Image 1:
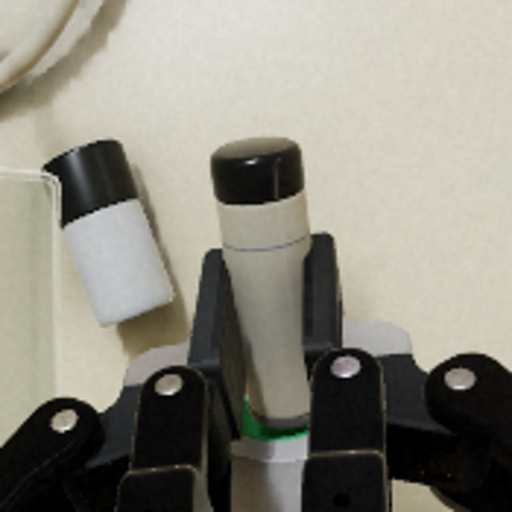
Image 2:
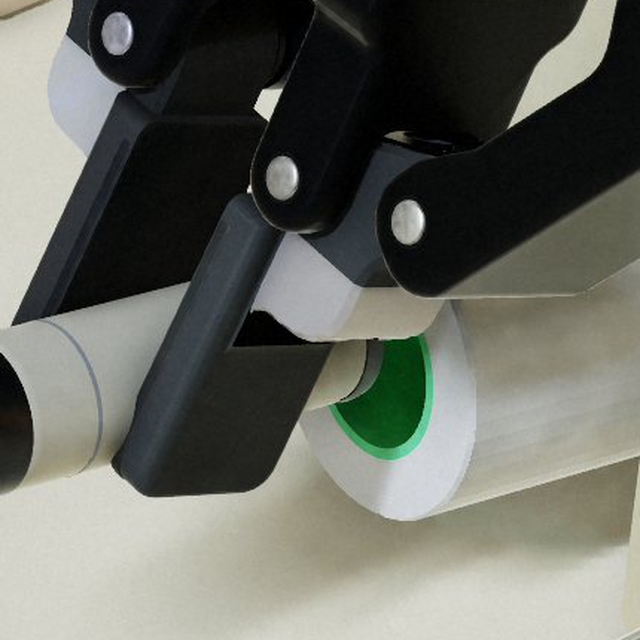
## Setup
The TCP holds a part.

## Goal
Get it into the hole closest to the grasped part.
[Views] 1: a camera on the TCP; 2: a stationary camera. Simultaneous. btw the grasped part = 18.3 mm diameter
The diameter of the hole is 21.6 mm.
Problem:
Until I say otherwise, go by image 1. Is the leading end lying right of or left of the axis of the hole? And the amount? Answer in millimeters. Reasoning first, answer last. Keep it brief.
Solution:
Leading end at (289, 406), hole at (279, 412)
Gap along the axis ≈ 4.3 mm
Pushed straight in, it lands at (290, 423)
Its miss has a component of 9.5 px right
Scale that way ≈ 4.32 px/mm
Offset = 9.5 / 4.32 = 2.2 mm
Final answer: Right, 2.2 mm
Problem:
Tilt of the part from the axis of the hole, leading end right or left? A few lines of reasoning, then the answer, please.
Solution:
Leading end at (289, 406)
50 mm back along its center line: (260, 195)
If it were straight, that would be at (274, 191)
The difference has a component of 13.7 px left
At about 5.04 px/mm, that's 13.7 / 5.04 = 2.7 mm
Its rear end leans asin(2.7 / 50) = 3° that way, so its leading end points right
Final answer: Right
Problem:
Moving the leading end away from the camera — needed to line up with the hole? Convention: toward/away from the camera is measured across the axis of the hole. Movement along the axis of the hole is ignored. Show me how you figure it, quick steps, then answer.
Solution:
Image 1: leading end at (289, 406), hole at (279, 412)
Image 2: leading end at (336, 323), hole at (371, 359)
Let g be the gap along the axis, d the offset away from image 1's camera, and s the offset to the right in image 1
s ≈ 2.2 mm
In image 1 it looks 1.2 mm out along the axis: 0.86 g + 0.51 d = 1.2
In image 2 it looks -5.2 mm across the axis (down is positive): 0.78 d - 0.63 s = -5.2
Solving: g = 4.3 mm, d = -4.9 mm
Final answer: Yes
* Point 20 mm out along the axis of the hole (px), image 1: (273, 335)
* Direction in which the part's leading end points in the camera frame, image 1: [0.09, 0.82, 0.56]
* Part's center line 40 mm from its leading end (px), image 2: (64, 395)
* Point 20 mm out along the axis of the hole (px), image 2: (232, 396)
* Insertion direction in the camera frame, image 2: [0.76, -0.21, 0.61]
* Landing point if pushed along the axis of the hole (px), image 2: (365, 315)
